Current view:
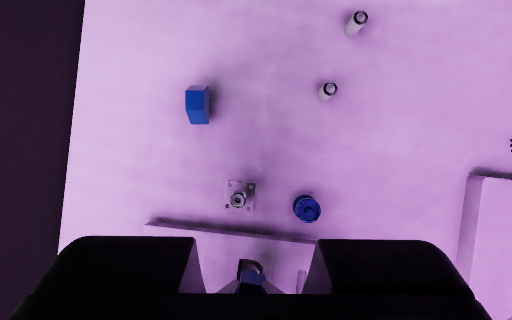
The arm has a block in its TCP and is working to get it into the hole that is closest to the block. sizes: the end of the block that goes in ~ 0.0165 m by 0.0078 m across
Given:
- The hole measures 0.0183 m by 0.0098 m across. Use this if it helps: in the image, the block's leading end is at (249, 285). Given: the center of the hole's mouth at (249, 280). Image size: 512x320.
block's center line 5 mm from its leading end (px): (249, 289)
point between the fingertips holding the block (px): (248, 287)
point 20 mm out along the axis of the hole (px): (249, 296)
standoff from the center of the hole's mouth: 12.2 mm
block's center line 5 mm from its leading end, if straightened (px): (249, 289)
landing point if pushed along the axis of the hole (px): (249, 276)
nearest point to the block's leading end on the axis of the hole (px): (249, 289)

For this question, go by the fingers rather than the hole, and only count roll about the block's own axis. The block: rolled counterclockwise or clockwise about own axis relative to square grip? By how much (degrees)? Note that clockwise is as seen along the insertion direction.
9° clockwise

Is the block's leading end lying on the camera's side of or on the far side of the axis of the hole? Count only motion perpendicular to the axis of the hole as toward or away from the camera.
camera's side

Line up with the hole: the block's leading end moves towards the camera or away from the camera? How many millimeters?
2.0 mm away

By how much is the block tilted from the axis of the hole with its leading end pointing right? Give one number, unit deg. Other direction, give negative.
-1

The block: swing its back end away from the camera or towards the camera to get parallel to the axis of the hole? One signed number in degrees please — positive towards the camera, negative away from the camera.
-2

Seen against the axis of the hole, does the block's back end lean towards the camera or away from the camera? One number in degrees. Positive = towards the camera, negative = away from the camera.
2
